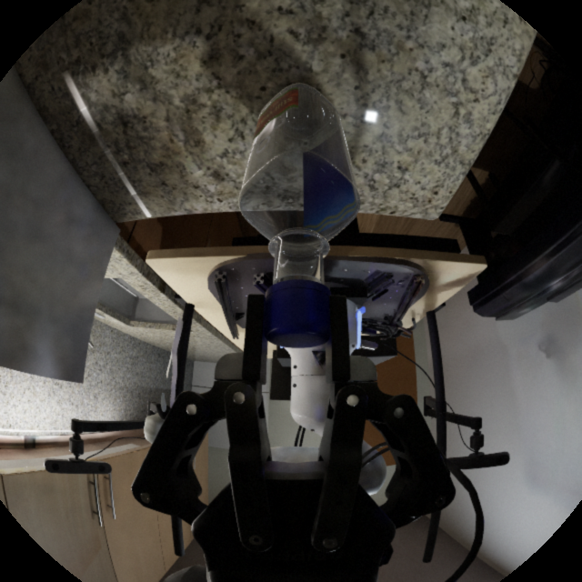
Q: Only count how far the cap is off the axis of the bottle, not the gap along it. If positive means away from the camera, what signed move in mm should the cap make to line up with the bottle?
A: +3.4 mm

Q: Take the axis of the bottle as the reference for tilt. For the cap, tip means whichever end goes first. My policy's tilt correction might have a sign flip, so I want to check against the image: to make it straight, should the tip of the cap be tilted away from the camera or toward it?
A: The tip should be tilted toward the camera.

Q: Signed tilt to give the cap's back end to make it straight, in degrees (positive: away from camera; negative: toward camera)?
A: +4°

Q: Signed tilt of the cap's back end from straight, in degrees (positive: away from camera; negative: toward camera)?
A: -4°
